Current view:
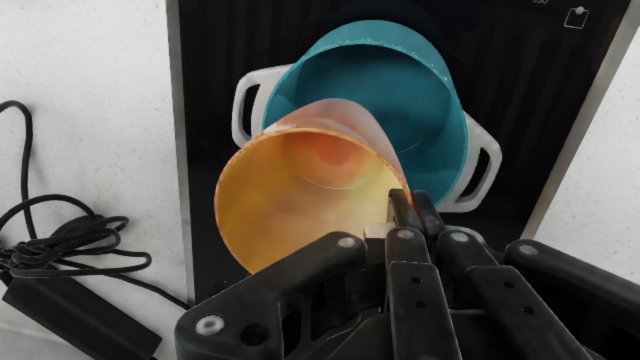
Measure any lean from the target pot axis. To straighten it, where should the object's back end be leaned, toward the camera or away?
It should be leaned away from the camera.

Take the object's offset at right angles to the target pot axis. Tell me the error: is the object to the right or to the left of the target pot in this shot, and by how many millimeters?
To the left, 13 millimeters

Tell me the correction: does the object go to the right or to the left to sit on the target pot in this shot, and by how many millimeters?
To the right, 13 millimeters

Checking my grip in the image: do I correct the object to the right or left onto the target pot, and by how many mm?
Right, 13 mm
